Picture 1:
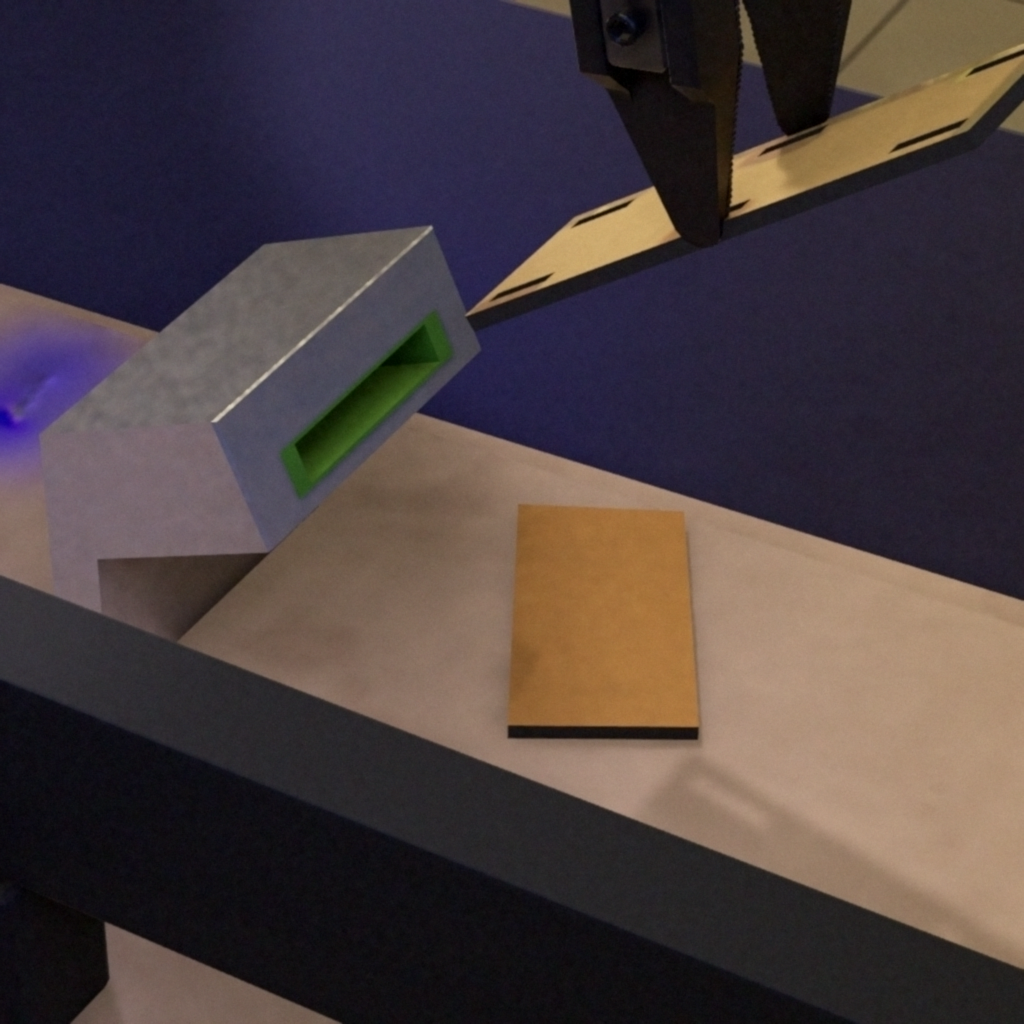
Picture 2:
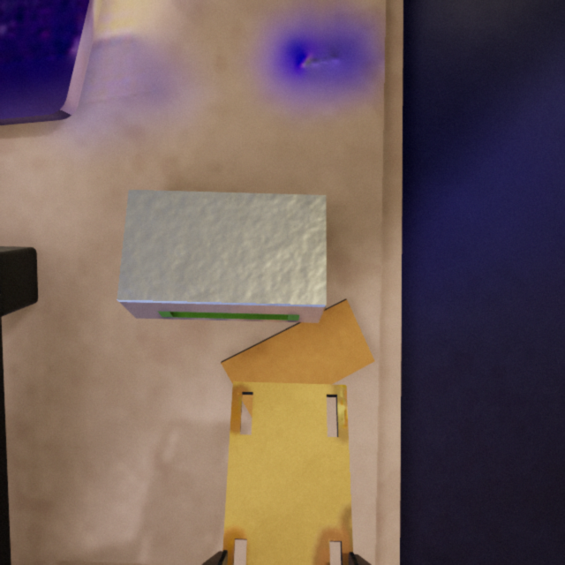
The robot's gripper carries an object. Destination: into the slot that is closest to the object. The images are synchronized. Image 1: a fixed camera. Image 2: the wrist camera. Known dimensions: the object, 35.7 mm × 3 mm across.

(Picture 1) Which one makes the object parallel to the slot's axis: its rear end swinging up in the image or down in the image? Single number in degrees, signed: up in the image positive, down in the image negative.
-11
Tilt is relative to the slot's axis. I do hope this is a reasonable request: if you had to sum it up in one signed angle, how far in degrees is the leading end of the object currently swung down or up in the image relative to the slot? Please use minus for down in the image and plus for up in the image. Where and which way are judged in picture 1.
-11°
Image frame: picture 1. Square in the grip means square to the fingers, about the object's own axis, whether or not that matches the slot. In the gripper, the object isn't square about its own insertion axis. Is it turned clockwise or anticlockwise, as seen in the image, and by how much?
clockwise, 2°
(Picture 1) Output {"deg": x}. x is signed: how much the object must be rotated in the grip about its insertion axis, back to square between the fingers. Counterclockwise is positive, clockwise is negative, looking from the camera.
{"deg": 2}
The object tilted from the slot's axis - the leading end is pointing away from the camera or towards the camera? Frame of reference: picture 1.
Away
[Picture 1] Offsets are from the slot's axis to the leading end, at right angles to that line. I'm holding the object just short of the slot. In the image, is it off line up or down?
up
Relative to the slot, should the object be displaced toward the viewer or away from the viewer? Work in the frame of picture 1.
Toward the viewer
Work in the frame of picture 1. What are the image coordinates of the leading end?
(525, 273)
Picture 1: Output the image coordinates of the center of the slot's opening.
(369, 401)
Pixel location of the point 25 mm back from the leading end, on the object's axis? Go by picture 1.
(634, 232)
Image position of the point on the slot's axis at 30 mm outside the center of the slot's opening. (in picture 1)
(511, 391)
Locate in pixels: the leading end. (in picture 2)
(289, 384)
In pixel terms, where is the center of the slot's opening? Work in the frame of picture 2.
(229, 315)
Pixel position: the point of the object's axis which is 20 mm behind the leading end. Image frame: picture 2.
(288, 449)
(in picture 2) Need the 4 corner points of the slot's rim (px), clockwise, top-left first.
(169, 311), (288, 314), (287, 319), (173, 316)
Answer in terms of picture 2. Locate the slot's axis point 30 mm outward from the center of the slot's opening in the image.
(225, 404)
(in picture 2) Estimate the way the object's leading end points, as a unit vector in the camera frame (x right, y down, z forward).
[0.02, -0.88, 0.48]
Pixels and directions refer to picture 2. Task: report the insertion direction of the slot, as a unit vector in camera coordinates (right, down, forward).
[0.02, -0.96, 0.28]
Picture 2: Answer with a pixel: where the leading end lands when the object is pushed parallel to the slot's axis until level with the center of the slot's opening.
(290, 310)
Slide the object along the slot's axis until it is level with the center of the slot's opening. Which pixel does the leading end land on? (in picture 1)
(411, 284)
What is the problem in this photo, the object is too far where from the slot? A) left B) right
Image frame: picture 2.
B
